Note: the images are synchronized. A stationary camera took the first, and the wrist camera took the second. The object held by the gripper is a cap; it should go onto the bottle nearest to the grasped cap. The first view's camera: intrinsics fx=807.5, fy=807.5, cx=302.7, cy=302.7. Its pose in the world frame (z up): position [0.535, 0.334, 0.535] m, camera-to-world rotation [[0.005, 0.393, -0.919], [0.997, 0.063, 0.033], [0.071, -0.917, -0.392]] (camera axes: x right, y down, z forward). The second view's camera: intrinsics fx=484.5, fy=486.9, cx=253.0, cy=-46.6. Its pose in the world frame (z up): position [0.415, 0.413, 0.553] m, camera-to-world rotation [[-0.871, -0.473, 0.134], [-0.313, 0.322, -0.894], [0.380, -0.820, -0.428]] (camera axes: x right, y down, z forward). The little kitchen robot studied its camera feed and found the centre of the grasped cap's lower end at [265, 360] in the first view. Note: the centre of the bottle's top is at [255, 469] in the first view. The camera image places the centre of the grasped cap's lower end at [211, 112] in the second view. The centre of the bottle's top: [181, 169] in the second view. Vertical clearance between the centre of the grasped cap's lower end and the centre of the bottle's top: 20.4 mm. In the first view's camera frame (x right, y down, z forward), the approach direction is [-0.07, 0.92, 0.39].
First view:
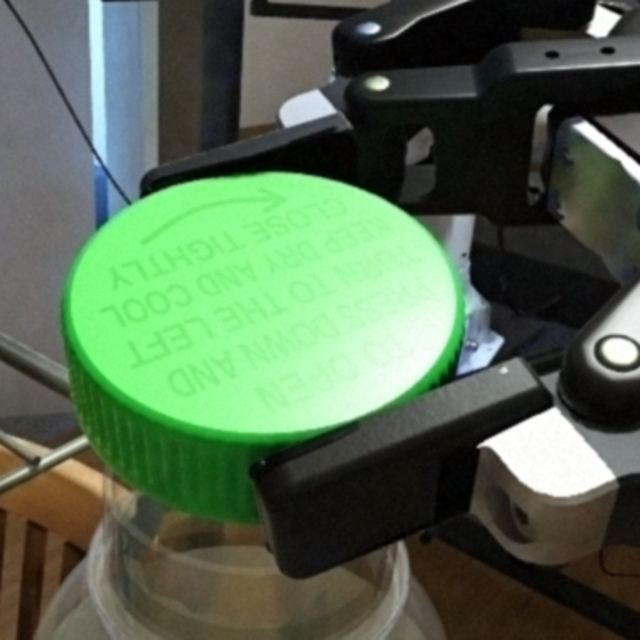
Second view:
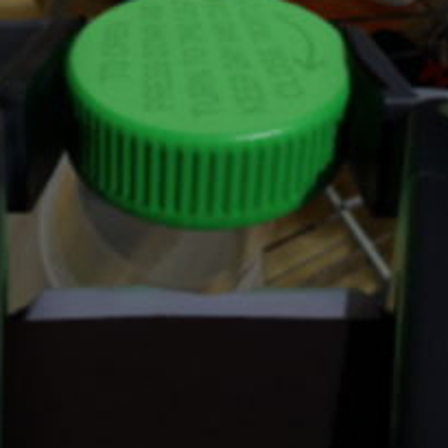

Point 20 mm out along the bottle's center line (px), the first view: [261, 363]
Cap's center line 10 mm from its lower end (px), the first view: [265, 315]
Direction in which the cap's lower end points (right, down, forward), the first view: [-0.04, 0.73, 0.69]
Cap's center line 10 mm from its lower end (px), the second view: [213, 72]
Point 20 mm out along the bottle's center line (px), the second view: [210, 111]
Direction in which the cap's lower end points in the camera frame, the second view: [-0.07, 0.94, 0.33]
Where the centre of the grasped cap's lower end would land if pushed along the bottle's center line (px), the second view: [181, 172]
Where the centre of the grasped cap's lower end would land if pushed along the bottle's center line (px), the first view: [258, 468]
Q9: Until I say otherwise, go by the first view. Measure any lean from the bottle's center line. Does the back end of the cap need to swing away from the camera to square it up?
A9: Yes
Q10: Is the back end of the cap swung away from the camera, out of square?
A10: No
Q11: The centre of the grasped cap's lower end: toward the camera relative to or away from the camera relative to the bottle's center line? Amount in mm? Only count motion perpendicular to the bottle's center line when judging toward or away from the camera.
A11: 0 mm
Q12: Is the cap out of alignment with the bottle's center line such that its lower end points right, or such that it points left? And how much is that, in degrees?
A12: 2 degrees right
